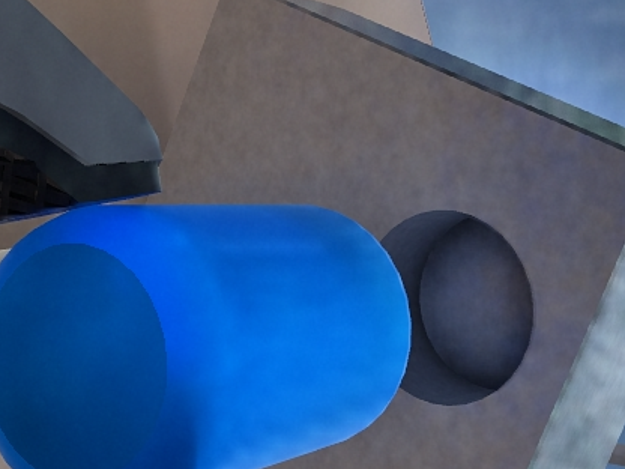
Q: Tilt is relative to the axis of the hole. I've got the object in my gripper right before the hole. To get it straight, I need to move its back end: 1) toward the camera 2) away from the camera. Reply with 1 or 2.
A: 2
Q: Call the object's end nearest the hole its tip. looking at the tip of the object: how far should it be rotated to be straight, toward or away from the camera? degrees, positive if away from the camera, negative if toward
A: -4°
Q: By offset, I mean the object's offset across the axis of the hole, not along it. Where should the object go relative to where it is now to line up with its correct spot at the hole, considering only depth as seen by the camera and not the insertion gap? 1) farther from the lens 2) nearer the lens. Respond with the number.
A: 1
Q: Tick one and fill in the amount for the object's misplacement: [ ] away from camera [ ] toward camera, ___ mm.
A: Toward camera, 3.5 mm
